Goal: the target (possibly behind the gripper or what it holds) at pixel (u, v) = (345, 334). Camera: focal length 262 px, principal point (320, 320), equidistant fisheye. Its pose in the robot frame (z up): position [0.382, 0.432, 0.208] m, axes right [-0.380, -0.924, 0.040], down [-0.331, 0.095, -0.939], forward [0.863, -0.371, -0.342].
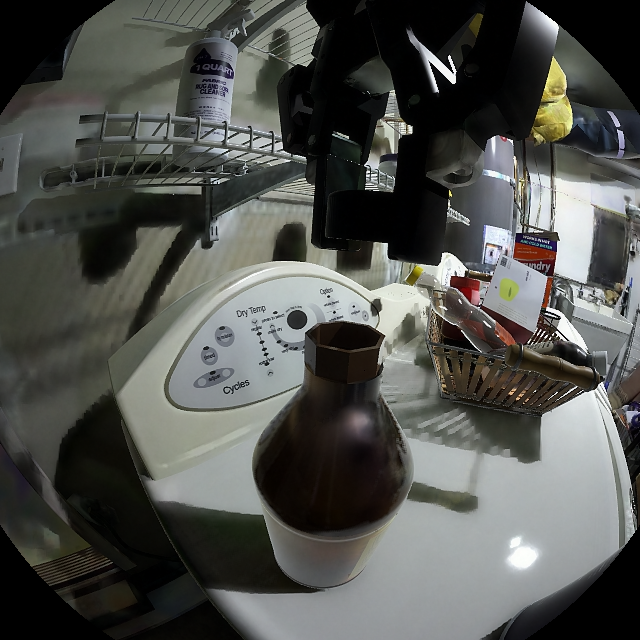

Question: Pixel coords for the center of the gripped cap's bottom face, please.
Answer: (369, 240)
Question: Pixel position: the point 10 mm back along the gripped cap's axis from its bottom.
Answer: (371, 211)
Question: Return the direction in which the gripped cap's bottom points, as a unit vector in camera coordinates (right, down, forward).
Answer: [-0.05, 0.94, 0.34]
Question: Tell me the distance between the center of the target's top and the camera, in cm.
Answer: 8.2 cm
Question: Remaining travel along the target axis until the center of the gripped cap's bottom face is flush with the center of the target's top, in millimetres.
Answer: 29 mm
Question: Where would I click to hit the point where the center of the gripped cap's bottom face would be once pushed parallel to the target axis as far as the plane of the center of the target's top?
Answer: (363, 318)
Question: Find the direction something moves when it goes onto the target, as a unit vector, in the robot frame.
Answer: [0.00, 0.00, -1.00]
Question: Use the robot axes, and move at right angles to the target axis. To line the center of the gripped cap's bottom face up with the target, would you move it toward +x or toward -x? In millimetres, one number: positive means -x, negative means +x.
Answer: +11
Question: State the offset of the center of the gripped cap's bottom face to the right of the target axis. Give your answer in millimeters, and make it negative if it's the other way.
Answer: +5
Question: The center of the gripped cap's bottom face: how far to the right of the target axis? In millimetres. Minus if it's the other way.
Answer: +5
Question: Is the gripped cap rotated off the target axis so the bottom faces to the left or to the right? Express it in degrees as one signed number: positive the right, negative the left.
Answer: -1
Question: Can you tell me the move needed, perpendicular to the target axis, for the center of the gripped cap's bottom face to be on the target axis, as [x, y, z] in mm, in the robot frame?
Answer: [-11.4, 13.2, 0.0]
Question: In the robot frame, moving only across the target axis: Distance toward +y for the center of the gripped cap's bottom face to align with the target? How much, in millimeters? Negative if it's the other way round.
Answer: +13
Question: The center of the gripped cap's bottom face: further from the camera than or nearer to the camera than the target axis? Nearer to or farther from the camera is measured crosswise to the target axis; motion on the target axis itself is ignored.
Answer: further
